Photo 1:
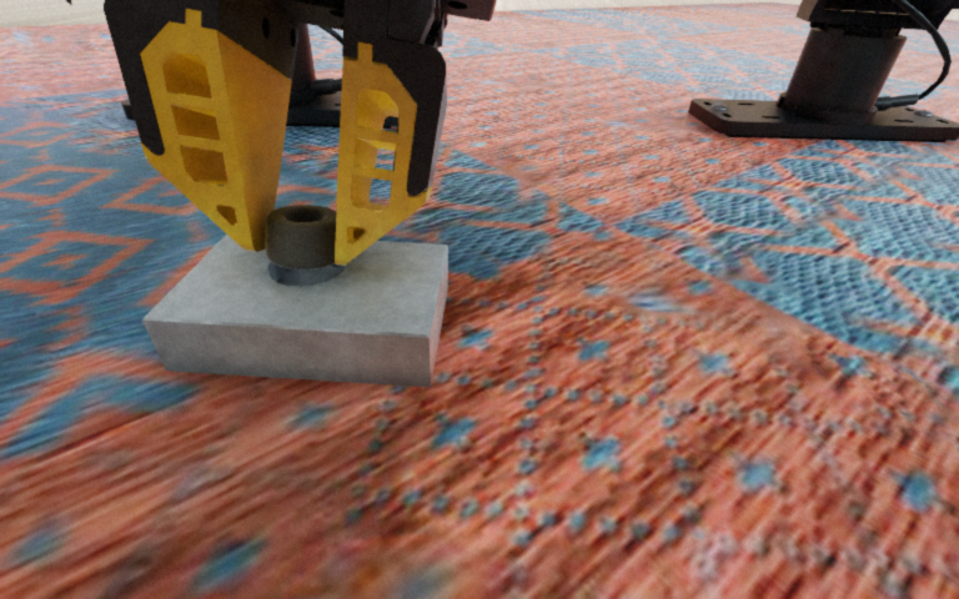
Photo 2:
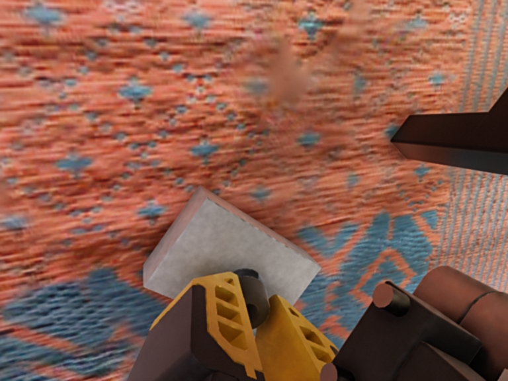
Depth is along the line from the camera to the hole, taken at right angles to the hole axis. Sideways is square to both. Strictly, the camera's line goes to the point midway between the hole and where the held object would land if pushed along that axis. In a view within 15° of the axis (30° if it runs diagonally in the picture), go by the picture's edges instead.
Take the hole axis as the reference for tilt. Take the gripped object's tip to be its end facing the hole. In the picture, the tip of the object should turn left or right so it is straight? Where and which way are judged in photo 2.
left
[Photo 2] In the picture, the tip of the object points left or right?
right
